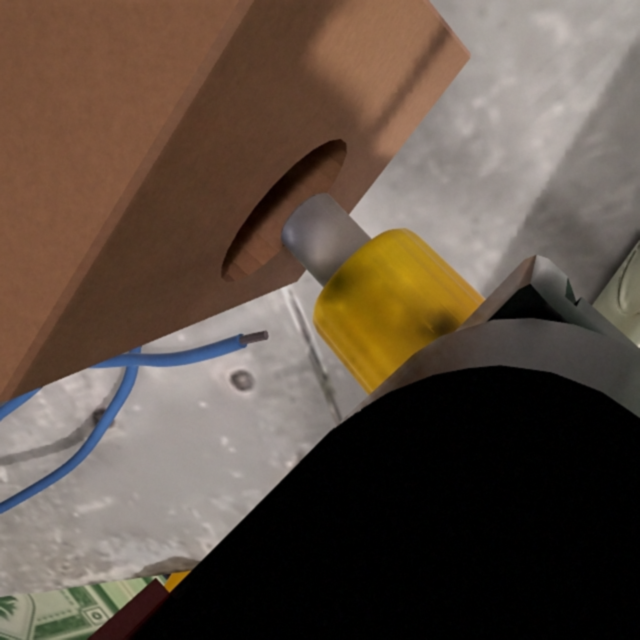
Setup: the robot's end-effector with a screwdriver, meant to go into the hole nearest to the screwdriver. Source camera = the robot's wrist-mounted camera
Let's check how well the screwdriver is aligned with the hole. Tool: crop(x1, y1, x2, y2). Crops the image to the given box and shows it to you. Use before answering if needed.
crop(140, 110, 490, 460)
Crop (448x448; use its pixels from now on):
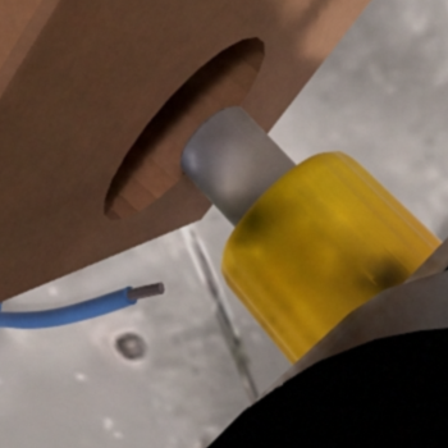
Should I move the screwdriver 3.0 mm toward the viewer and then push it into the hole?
Not yet. Tilt the screwdriver's back end 5 deg toward the top of the picture and 8 deg away from the viewer, pivoting on its leading end. Then make that move, and push it straight in.
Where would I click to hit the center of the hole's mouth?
[186, 132]
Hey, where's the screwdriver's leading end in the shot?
[208, 135]
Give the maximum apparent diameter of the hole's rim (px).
235
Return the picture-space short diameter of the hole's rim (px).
62
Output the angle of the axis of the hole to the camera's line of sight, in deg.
75
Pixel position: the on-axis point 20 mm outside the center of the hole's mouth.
[316, 248]
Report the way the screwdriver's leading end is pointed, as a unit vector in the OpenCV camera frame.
[-0.65, -0.72, 0.25]
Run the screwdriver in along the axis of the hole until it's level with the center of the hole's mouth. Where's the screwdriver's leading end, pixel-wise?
[199, 127]
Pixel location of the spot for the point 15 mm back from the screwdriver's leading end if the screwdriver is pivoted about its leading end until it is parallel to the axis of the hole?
[304, 219]
